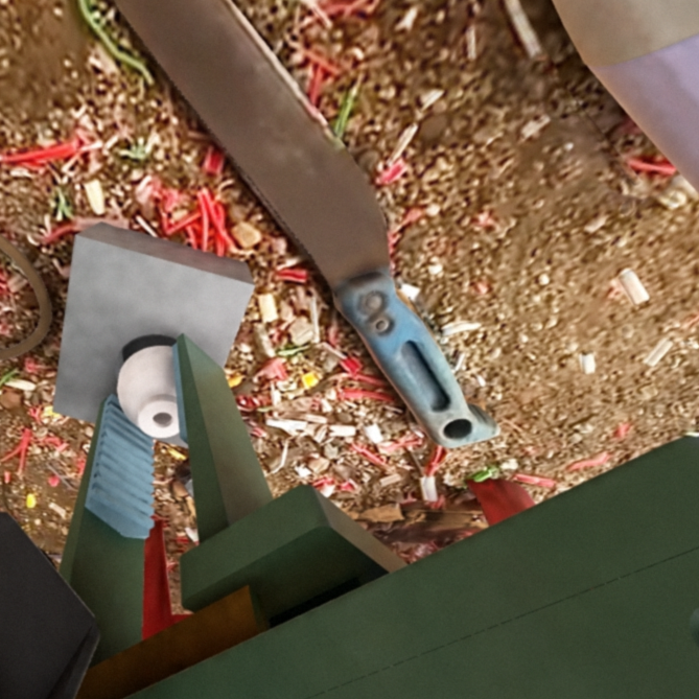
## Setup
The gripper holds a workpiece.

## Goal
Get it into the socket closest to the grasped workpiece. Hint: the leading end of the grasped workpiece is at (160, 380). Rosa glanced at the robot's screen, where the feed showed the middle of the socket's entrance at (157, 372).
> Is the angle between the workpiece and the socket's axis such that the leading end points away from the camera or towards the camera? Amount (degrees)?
1° towards
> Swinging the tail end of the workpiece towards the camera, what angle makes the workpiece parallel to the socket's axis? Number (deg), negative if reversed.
1
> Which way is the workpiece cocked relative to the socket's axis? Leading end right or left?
left
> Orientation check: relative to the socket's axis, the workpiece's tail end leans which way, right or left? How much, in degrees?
9° right
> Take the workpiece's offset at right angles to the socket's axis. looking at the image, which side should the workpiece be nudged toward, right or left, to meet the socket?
left
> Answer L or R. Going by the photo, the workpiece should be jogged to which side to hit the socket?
L
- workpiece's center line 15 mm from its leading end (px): (161, 405)
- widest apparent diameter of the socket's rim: 86 px
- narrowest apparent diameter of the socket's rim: 72 px
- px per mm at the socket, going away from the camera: 1.9
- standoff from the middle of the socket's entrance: 4.5 mm
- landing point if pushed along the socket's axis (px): (162, 374)
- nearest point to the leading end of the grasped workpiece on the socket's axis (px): (156, 379)
